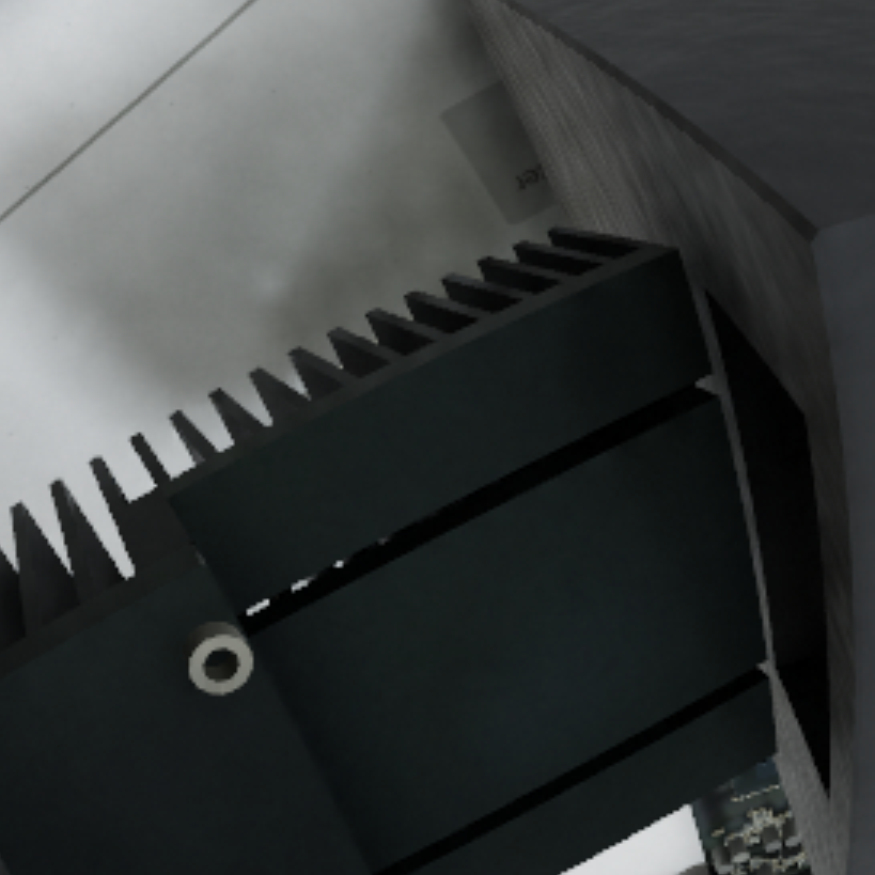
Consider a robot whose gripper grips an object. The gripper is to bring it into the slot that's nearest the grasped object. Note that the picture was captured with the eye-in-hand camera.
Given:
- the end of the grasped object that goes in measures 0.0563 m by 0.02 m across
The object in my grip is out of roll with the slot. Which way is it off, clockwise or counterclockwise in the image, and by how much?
Counterclockwise, by 13.0°.
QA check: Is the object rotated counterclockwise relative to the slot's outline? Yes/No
Yes
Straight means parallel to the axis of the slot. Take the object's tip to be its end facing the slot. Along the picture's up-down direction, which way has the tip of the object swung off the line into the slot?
Upward
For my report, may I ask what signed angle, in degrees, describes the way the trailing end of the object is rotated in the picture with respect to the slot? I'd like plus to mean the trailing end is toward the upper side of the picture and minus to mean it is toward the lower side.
-8.0°
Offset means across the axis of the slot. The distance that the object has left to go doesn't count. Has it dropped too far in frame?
No
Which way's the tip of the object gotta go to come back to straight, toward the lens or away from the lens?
Toward
